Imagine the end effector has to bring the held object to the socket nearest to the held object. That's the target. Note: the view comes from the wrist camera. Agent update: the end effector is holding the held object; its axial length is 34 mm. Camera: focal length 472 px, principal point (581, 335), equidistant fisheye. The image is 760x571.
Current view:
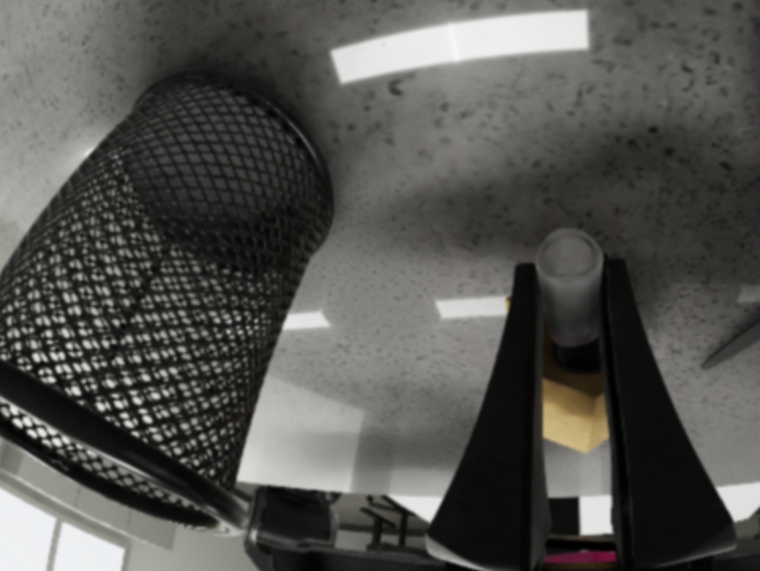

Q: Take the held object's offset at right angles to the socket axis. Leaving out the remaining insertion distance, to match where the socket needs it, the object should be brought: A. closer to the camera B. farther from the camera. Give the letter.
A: A
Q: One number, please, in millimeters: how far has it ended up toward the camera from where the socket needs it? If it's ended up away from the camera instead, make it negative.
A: -2.1 mm
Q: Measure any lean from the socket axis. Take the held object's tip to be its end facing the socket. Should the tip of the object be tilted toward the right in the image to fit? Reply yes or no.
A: no
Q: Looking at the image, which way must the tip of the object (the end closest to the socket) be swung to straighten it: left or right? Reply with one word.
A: left
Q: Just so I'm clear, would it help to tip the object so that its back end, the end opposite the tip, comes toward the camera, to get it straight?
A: No
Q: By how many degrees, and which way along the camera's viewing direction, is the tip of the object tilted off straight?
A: 8° away from the camera
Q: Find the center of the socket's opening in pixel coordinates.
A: (586, 347)
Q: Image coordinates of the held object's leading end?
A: (573, 324)
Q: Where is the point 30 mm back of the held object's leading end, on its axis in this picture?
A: (569, 262)
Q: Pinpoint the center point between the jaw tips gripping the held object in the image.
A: (569, 268)
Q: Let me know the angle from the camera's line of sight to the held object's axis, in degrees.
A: 30°
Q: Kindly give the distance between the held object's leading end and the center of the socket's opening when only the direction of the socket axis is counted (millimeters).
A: 7.9 mm
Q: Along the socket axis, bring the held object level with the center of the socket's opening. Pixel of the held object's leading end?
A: (572, 340)
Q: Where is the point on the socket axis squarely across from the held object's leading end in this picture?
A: (588, 332)
